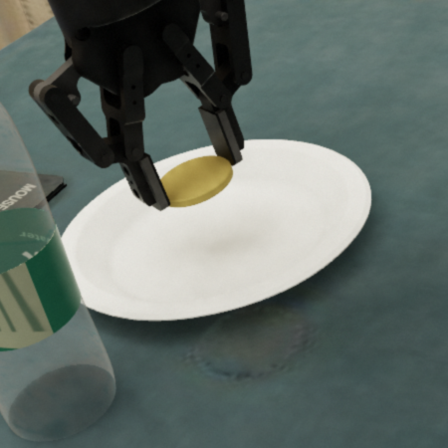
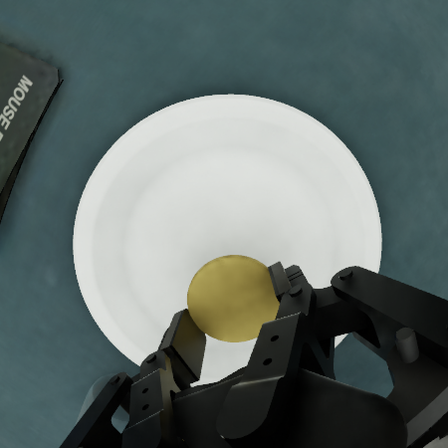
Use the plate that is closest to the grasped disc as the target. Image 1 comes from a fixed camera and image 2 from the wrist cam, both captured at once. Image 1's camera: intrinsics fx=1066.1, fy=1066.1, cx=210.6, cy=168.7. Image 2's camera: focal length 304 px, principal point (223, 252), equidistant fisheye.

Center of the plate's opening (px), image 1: (209, 216)
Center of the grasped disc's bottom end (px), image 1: (196, 185)
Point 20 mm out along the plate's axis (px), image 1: (202, 189)
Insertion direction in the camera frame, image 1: [0.24, 0.86, 0.46]
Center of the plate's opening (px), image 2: (233, 266)
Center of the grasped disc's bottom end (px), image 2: (234, 298)
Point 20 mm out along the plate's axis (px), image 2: (236, 278)
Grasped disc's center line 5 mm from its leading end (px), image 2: (234, 302)
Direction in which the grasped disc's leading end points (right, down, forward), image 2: [0.05, -0.30, 0.95]
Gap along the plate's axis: 28 mm
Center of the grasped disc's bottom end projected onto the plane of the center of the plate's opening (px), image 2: (230, 278)
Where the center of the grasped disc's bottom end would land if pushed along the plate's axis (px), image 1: (207, 223)
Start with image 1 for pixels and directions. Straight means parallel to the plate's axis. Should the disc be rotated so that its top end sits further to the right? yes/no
yes
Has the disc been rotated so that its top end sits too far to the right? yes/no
no
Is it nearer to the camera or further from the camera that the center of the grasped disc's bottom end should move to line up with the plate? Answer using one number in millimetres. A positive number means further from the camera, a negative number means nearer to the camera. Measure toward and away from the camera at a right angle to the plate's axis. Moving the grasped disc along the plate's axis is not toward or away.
8
